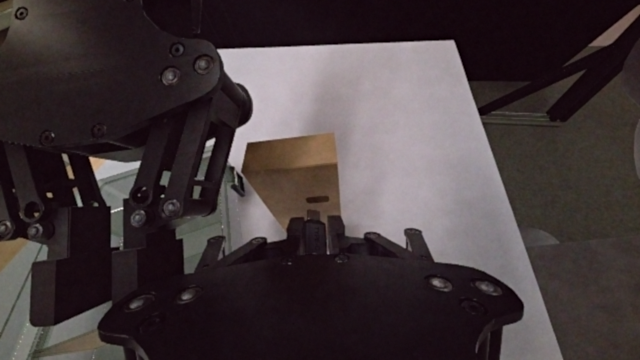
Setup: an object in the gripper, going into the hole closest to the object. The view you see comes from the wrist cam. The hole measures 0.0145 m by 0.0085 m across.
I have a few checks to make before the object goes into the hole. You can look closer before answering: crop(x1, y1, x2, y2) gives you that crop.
crop(250, 170, 350, 270)
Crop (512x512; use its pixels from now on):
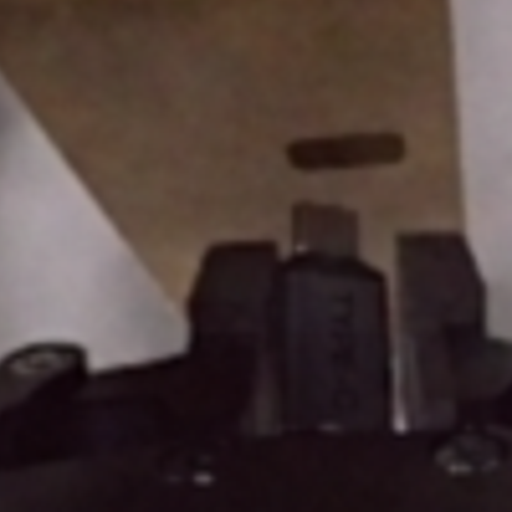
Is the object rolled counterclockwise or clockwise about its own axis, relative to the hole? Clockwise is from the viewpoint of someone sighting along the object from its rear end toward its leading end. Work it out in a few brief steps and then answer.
Across its leading end, its midline runs from (292, 203) to (357, 213)
Matched to the hole, that would run from (290, 211) to (360, 205)
So it's rolled about 32° clockwise
Answer: clockwise
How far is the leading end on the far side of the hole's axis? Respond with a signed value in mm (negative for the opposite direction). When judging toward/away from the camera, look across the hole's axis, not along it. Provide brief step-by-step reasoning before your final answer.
Leading end at (325, 208), hole at (346, 152)
Gap along the axis ≈ 7.7 mm
Pushed straight in, it lands at (323, 150)
Its miss has a component of 2.2 px towards the camera
Scale that way ≈ 3.98 px/mm
Offset = 2.2 / 3.98 = 0.6 mm
Answer: -0.6
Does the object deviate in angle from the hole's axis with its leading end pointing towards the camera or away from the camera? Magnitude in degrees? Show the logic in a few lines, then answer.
If it were straight, the object would be seen about 64° from end-on
It's seen about 64° from end-on
Its rear end leans 64 - 64 = 0°
Answer: 0°
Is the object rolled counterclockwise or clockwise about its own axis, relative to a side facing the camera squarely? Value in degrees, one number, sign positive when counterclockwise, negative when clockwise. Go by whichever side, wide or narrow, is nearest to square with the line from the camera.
-24
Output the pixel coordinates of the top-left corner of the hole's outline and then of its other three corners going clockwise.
(281, 140), (403, 129), (408, 163), (293, 173)
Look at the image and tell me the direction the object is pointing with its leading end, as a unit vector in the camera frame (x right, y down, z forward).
[-0.04, -0.83, 0.56]
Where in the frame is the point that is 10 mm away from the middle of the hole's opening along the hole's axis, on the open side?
(349, 227)
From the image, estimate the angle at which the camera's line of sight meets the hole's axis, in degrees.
61
